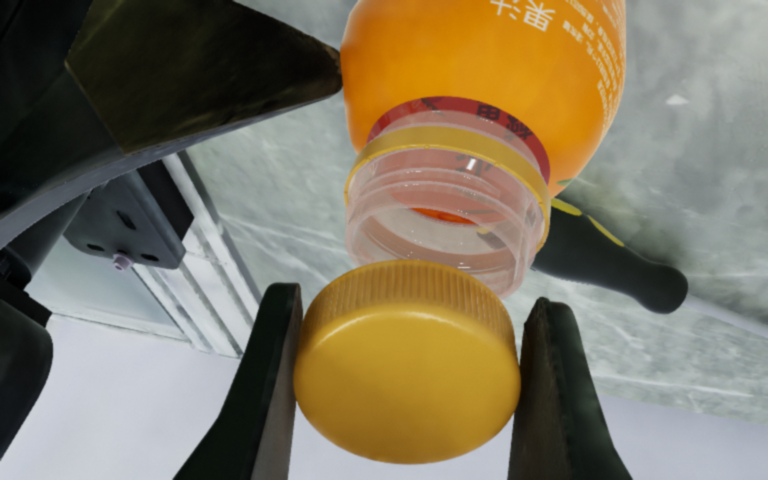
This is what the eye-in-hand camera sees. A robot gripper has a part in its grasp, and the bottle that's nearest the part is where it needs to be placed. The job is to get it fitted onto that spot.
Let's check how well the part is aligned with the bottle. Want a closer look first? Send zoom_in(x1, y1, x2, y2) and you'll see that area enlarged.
zoom_in(250, 80, 640, 470)
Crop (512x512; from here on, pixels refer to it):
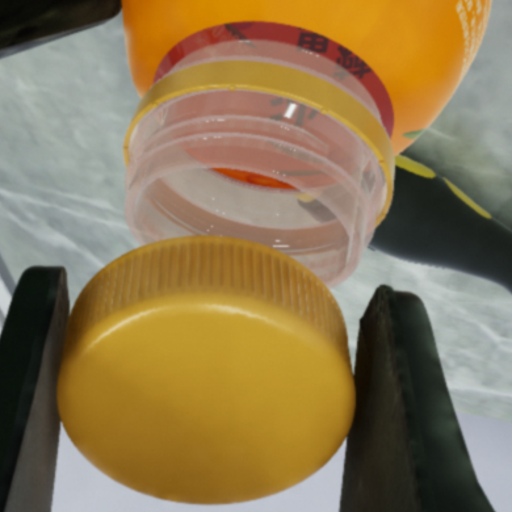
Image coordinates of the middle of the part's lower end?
x=205, y=347
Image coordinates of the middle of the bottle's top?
x=239, y=238
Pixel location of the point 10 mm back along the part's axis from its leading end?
x=205, y=399
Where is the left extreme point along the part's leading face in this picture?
x=67, y=327
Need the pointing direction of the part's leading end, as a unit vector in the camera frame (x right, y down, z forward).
[0.04, -0.56, 0.83]
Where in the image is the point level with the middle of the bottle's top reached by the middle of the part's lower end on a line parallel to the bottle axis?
x=224, y=273
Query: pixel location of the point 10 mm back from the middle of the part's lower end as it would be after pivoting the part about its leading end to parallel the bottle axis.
x=189, y=412
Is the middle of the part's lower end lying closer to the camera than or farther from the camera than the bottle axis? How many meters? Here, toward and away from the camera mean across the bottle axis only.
farther, 0.0108 m
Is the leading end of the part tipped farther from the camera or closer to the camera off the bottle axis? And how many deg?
farther, 23.1 degrees
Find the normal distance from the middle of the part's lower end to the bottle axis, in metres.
0.0108 m
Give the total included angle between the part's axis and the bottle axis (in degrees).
24.8 degrees
